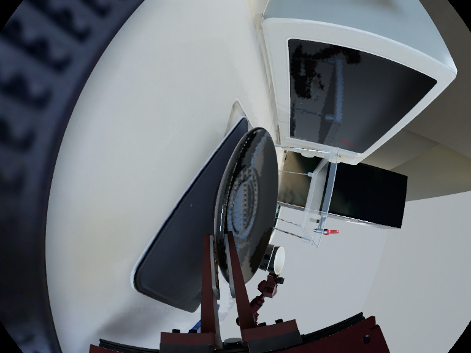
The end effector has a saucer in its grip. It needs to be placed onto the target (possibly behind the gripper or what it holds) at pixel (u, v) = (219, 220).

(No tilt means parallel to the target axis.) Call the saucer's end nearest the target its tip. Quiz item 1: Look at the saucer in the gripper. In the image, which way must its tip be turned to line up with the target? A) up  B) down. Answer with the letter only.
A
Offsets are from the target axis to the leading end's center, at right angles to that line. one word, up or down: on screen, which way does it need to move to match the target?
down
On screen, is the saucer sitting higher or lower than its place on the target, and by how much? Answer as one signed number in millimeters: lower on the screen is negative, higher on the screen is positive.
+19.6 mm
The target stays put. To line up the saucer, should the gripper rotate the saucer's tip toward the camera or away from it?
Rotate the tip 9.0° toward the camera.
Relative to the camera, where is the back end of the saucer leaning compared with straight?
Toward the camera
